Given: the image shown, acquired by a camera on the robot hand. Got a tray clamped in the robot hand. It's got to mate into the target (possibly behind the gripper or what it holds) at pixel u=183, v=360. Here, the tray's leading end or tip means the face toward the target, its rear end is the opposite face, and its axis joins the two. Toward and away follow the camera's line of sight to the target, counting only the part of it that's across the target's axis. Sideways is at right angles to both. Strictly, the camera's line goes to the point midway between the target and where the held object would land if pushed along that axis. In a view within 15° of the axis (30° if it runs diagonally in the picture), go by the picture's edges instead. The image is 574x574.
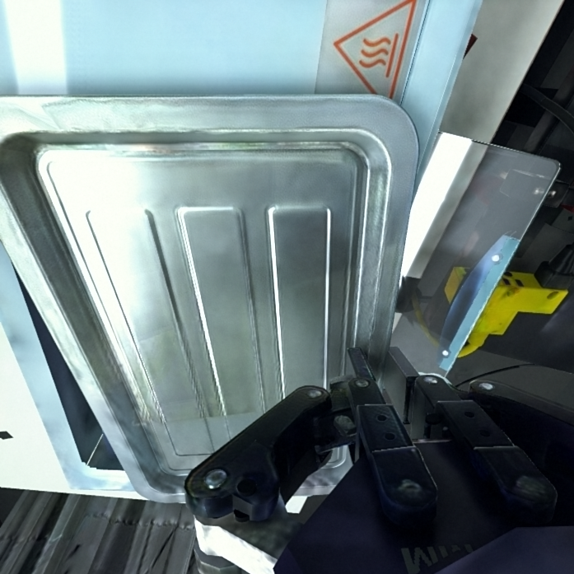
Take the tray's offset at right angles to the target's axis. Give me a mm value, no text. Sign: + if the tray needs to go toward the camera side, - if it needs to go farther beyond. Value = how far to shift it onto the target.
-16.8

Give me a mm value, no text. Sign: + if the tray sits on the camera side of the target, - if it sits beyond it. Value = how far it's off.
16.8

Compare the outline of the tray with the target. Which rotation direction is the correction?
Clockwise

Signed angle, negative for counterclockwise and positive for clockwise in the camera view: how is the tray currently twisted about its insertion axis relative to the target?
-10°

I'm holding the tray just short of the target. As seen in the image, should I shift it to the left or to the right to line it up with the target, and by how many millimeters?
To the left, 26.0 mm

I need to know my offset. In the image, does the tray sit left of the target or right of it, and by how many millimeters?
Right of it, 26.0 mm
